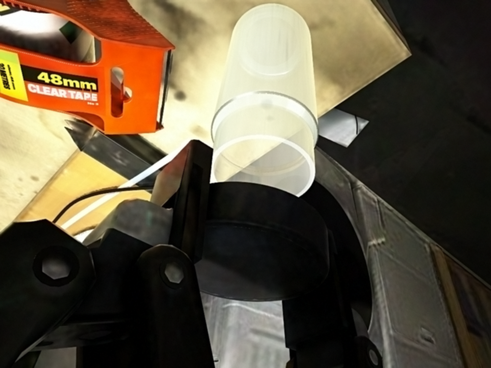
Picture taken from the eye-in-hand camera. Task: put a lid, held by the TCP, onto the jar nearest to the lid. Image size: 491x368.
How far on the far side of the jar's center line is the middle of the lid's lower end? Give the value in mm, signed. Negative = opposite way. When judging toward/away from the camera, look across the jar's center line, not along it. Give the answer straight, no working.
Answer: -6.3

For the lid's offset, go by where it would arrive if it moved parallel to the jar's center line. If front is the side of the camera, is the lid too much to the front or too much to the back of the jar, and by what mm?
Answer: Too much to the front, 6.3 mm.

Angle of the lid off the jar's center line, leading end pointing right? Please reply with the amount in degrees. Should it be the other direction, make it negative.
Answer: 1

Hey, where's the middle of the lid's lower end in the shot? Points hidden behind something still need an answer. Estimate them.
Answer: (244,233)

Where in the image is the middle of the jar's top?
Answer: (261,174)

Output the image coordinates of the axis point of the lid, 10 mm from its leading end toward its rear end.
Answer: (241,262)

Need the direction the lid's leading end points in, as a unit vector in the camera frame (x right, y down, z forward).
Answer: [0.10, -0.76, 0.64]

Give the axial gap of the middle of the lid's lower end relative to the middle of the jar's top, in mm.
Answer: 30.9 mm

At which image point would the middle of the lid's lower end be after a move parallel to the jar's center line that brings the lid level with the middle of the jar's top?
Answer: (251,162)

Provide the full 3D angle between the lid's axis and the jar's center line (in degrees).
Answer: 1 deg
